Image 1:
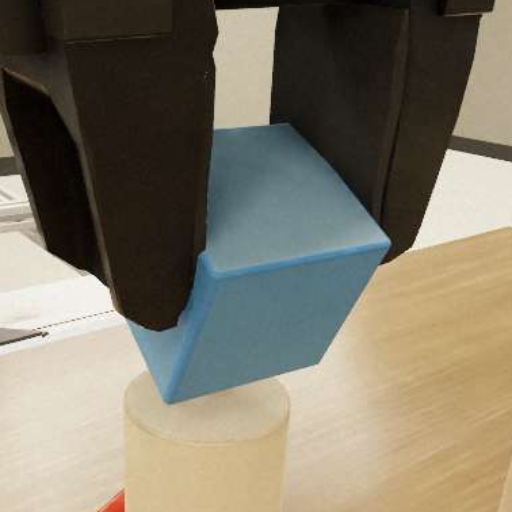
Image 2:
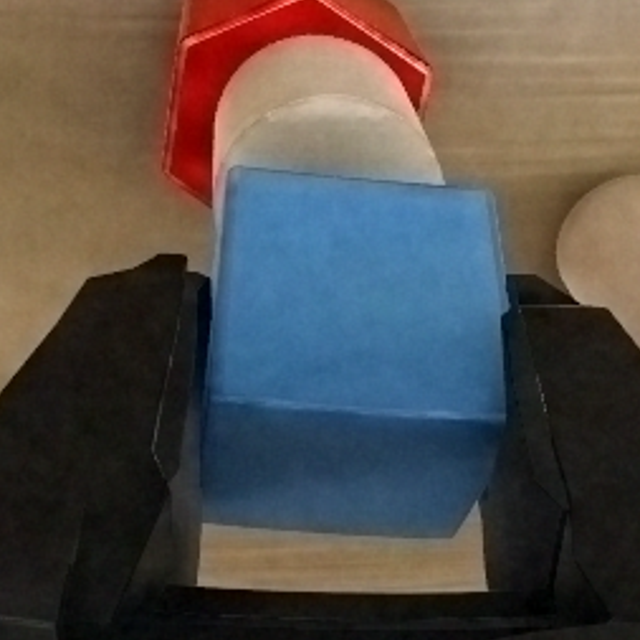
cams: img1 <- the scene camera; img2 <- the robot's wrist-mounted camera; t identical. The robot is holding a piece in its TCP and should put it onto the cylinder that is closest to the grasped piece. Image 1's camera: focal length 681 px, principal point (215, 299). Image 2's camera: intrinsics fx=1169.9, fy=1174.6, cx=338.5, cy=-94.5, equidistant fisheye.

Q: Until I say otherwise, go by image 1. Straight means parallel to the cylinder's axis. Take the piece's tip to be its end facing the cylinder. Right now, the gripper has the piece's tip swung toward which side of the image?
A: Left
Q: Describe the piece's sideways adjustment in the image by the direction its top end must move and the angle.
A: Left, 12.6°
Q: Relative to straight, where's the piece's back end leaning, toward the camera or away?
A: It's leaning toward the camera.
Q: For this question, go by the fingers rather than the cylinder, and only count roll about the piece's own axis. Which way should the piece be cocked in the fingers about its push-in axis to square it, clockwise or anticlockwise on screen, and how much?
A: anticlockwise, 6.6°
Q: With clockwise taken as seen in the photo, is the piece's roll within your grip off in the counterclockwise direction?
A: No
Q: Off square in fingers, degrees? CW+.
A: +6.6°
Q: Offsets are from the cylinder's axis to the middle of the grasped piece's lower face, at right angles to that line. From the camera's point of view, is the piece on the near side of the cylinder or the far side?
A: The far side.
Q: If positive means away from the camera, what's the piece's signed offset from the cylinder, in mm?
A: +0.7 mm
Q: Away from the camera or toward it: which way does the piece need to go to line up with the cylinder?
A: toward
